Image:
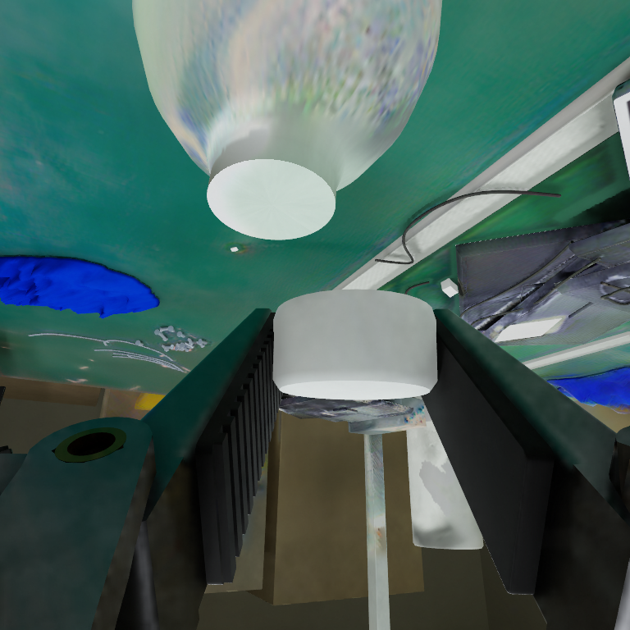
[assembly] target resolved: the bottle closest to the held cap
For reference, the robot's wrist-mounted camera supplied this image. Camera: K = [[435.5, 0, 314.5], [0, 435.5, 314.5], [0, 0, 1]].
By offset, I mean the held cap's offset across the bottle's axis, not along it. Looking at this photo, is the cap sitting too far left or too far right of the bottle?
It's sitting too far right.

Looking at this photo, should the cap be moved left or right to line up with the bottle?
It should be moved left.

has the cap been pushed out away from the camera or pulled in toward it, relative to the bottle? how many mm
pushed out away from the camera, 6.2 mm

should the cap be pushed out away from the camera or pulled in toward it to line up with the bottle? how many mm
pulled in toward the camera, 6.2 mm

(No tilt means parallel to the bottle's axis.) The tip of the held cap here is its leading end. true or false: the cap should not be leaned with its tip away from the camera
false

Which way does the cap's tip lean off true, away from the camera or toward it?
Toward
